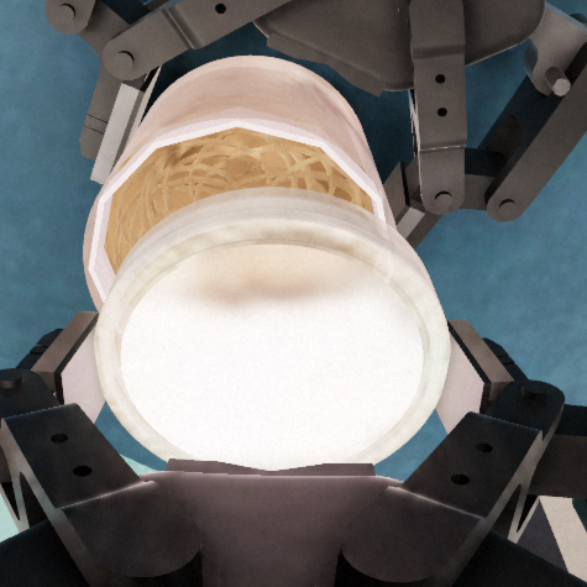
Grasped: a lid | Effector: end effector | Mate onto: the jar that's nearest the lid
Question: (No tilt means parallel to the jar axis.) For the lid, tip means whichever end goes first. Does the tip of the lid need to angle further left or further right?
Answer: Further left

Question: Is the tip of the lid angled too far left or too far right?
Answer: Too far right

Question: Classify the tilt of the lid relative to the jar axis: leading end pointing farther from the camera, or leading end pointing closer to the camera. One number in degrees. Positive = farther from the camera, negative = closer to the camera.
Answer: 0

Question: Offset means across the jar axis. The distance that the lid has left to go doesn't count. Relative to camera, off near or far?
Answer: Far

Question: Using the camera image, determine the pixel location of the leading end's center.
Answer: (272, 340)

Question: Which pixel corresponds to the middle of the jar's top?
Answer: (235, 271)

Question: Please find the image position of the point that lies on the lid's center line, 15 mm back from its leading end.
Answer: (271, 380)

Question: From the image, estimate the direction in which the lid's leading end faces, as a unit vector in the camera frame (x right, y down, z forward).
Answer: [0.04, -0.40, 0.92]

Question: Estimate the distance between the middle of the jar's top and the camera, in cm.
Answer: 14.9 cm

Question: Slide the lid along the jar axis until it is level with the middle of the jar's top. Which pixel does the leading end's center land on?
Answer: (271, 325)

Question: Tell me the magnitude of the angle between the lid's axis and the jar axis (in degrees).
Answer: 2 degrees
